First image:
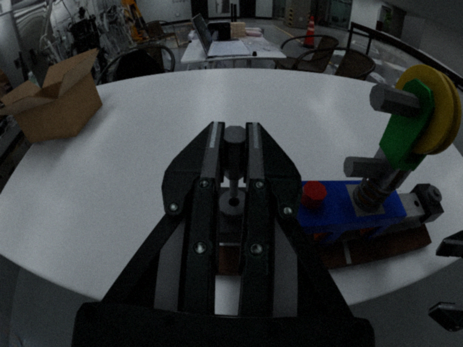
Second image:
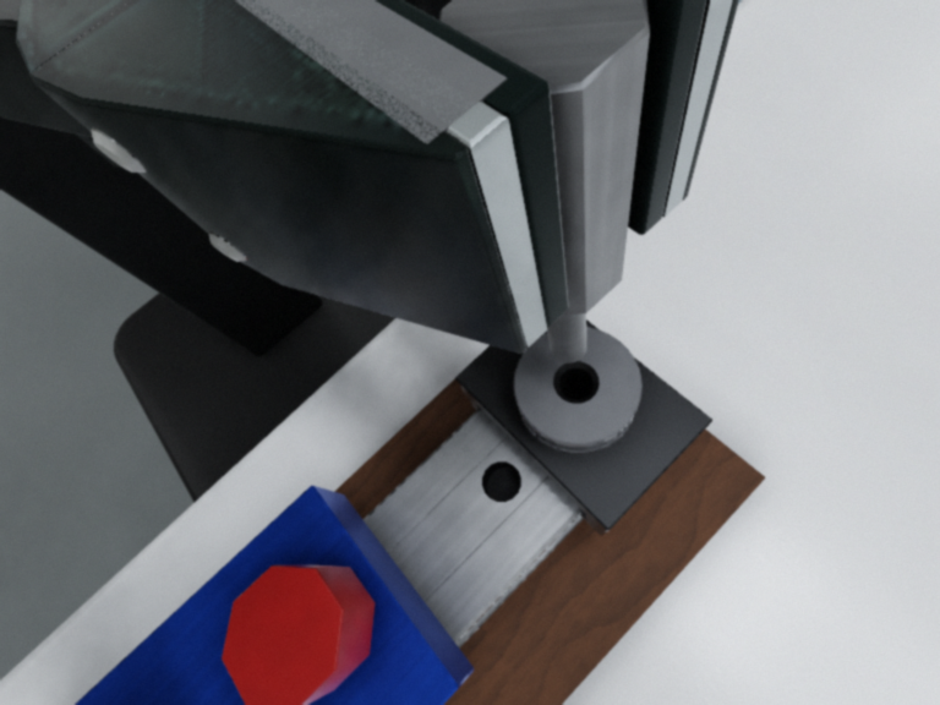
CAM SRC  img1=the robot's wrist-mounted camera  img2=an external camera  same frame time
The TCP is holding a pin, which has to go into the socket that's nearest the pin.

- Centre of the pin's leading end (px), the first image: [233, 194]
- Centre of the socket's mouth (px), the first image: [234, 201]
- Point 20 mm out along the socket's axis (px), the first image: [233, 186]
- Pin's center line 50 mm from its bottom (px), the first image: [234, 142]
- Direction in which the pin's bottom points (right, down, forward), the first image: [0.00, 0.64, 0.77]
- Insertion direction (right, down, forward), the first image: [0.02, 0.66, 0.75]
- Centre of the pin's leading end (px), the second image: [568, 348]
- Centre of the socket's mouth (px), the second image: [576, 382]
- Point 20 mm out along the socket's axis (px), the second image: [577, 338]
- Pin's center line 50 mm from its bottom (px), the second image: [543, 94]
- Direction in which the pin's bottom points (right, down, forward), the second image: [0.22, 0.39, 0.90]
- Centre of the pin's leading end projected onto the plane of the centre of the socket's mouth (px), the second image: [568, 374]
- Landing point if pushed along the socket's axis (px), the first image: [233, 204]

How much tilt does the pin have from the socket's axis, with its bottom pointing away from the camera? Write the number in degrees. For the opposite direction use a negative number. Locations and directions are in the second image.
0

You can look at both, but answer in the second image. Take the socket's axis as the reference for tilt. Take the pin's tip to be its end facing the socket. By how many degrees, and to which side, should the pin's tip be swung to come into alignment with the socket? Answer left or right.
2 degrees, left

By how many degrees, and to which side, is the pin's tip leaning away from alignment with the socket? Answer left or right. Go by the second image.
2 degrees, right

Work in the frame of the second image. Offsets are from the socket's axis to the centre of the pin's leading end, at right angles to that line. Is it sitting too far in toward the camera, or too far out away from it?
Too far out away from it

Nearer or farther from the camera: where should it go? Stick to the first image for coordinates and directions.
farther

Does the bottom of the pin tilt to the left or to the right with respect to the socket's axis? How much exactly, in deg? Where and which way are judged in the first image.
Left, 1°

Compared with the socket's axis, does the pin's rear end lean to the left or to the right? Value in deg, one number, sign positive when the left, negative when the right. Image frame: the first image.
-1
